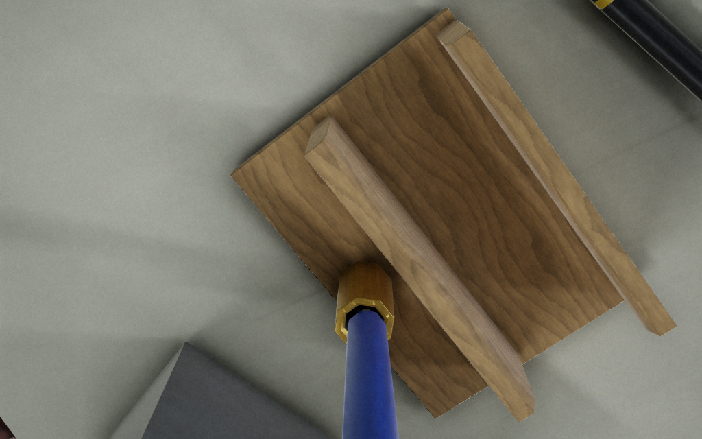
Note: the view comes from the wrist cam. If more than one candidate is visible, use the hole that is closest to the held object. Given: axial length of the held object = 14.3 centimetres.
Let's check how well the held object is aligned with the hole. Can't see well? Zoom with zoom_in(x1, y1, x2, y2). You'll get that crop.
zoom_in(290, 240, 440, 390)
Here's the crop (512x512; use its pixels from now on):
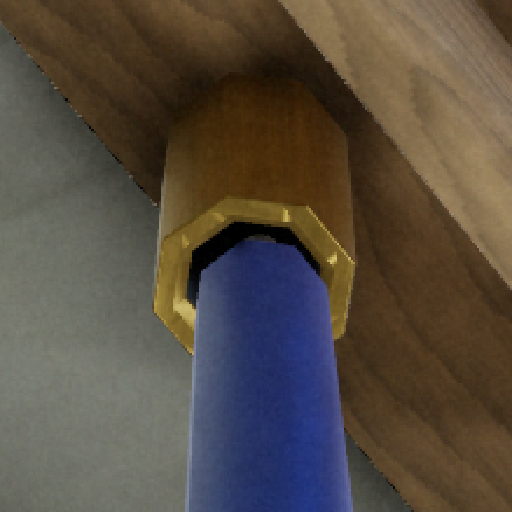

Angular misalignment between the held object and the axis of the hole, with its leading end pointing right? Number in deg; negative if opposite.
0

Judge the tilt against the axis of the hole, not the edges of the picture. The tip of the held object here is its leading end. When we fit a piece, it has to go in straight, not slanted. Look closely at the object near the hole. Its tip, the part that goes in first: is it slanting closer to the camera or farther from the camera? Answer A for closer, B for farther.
B

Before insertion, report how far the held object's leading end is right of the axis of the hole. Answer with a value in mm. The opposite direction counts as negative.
0.5

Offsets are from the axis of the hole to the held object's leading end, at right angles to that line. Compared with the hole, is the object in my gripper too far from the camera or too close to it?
It's too close to the camera.

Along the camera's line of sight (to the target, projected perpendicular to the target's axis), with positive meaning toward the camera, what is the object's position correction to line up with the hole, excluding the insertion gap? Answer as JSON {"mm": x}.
{"mm": -5.7}
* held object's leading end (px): [259, 249]
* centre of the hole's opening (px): [253, 287]
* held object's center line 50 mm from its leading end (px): [265, 468]
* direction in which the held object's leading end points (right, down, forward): [0.01, -0.16, 0.99]
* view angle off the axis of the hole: 27 degrees
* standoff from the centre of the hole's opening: 4.1 mm
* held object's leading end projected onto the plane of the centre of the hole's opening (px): [259, 228]
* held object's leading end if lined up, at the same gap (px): [253, 310]
